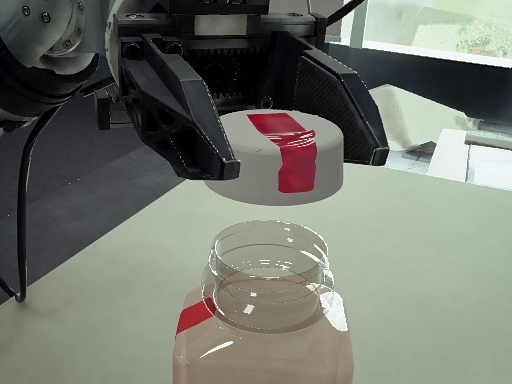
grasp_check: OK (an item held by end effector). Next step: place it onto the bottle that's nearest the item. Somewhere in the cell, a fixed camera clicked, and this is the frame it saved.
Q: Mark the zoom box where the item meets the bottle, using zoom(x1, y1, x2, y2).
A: zoom(140, 60, 380, 300)
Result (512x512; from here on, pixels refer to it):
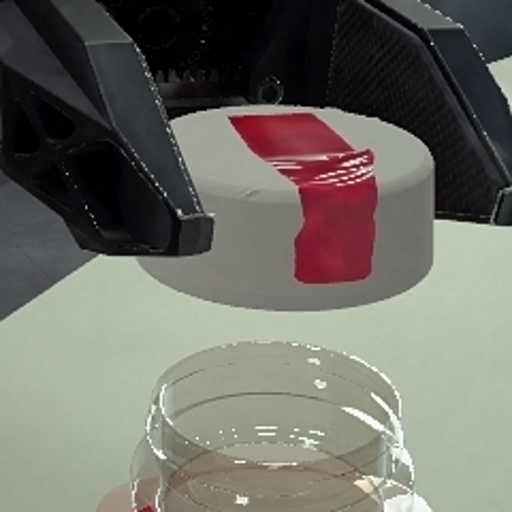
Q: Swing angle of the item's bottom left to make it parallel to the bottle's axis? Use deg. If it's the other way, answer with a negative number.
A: 0.1
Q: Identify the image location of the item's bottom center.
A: (282, 248)
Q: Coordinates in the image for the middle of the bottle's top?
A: (276, 396)
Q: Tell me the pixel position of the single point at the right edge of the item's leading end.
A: (432, 255)
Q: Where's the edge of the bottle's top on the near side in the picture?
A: (272, 466)
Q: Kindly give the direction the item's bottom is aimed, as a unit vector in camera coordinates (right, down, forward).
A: [-0.03, 0.91, 0.41]
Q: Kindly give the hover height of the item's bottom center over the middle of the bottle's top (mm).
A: 22.0
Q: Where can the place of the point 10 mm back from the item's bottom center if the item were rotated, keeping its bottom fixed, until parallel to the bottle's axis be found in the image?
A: (286, 178)
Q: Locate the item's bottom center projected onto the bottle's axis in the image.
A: (283, 253)
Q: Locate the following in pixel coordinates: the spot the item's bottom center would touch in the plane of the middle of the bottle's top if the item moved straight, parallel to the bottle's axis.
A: (275, 390)
